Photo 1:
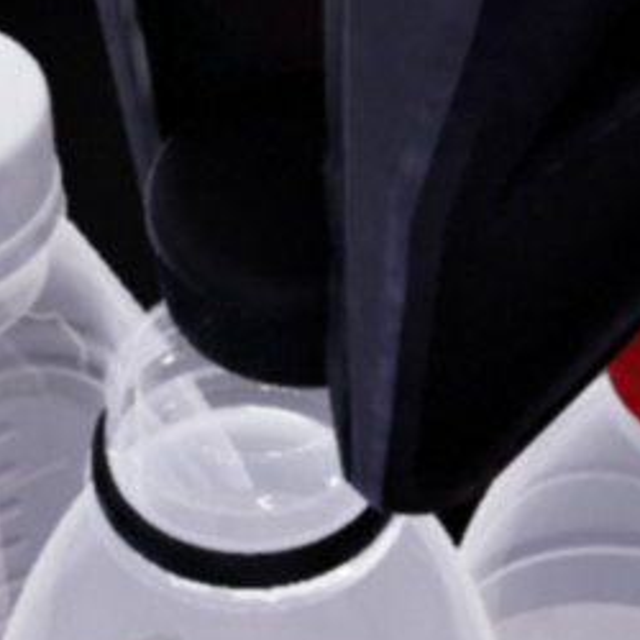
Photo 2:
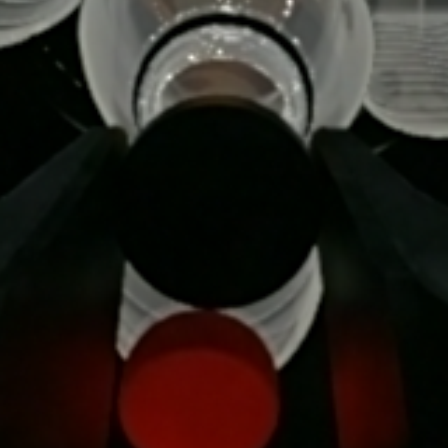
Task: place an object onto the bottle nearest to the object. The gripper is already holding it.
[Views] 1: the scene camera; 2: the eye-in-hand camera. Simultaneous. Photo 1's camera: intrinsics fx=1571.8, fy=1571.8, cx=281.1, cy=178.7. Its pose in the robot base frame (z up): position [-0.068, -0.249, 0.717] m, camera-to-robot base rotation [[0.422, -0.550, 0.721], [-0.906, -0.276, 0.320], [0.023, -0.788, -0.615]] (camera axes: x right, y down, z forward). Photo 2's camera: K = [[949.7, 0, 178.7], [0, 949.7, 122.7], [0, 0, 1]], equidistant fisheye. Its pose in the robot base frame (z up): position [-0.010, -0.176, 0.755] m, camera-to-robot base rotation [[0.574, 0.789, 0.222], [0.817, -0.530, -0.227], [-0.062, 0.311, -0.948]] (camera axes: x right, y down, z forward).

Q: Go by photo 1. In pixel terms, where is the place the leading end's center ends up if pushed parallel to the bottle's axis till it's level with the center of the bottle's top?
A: [321, 336]
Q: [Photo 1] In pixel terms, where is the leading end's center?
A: [325, 261]
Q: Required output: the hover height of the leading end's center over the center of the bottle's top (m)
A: 0.0095 m
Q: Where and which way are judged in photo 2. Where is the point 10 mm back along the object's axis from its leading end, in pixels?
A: [216, 209]
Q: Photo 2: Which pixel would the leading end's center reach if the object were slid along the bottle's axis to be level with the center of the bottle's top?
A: [219, 171]
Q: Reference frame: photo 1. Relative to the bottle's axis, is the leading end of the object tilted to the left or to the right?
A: Right
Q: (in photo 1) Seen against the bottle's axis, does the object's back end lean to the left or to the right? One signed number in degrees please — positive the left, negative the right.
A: +8
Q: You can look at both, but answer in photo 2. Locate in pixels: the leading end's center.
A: [218, 193]
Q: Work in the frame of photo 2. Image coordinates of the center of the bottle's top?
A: [221, 126]
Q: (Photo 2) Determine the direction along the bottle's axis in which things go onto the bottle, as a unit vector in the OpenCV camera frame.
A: [0.06, -0.31, 0.95]
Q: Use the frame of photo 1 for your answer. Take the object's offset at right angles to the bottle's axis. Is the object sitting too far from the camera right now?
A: Yes
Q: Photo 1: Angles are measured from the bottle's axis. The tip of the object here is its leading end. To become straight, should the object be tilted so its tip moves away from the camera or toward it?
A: It should be tilted so its tip moves toward the camera.
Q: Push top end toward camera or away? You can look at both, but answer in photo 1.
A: away
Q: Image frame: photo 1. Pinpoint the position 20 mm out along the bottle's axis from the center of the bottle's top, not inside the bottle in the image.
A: [253, 195]
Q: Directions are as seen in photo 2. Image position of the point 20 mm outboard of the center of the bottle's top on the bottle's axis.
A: [218, 172]
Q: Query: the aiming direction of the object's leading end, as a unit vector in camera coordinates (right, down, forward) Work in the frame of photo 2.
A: [0.06, -0.15, 0.99]
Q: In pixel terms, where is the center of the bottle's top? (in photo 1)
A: [251, 363]
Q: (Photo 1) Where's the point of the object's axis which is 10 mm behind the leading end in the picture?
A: [313, 181]
